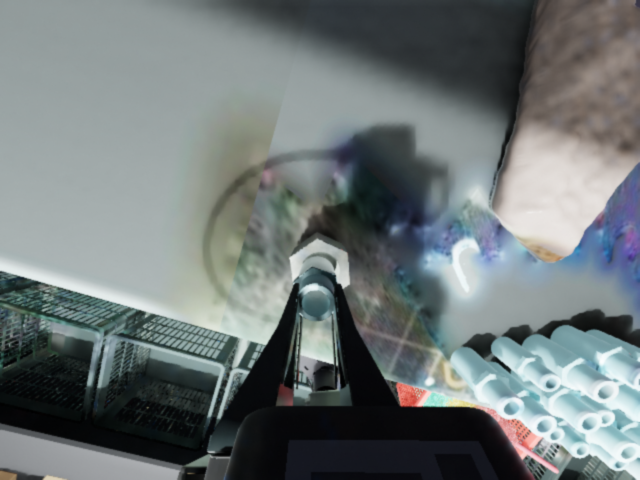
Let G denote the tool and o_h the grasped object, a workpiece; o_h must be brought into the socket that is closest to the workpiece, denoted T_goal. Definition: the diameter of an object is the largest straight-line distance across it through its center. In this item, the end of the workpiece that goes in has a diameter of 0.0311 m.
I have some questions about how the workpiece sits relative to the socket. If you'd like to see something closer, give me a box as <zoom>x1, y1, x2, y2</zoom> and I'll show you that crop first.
<zoom>270, 220, 370, 320</zoom>
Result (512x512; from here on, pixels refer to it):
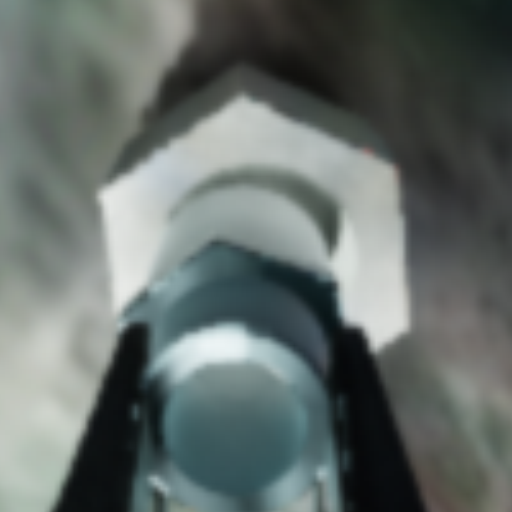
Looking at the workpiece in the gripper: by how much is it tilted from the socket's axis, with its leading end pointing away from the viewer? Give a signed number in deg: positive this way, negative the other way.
1
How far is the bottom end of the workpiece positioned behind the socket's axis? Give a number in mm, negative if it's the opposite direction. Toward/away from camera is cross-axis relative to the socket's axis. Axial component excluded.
1
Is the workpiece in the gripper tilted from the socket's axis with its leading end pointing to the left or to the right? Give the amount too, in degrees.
Right, 1 degree
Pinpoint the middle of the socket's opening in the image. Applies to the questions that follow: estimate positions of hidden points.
[257, 261]
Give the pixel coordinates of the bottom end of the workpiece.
[241, 270]
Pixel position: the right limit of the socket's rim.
[357, 257]
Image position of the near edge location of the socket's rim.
[252, 163]
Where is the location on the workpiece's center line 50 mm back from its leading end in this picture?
[236, 389]
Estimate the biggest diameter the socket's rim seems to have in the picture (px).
200 px
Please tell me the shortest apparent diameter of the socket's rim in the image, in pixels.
191 px
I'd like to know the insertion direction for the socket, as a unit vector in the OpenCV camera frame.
[-0.02, -0.16, 0.99]
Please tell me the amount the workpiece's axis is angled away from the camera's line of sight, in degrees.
18 degrees
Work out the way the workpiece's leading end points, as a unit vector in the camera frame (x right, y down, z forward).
[0.00, -0.15, 0.99]
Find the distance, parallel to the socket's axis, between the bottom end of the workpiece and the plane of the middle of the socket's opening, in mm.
Unclear from this far: roughly 0 to 16 mm. A closer look would help.
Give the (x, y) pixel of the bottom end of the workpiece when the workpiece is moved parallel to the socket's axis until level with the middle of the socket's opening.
[241, 269]
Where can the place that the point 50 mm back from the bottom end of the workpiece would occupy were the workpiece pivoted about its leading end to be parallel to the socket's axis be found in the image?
[244, 392]
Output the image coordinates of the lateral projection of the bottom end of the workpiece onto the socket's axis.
[257, 262]
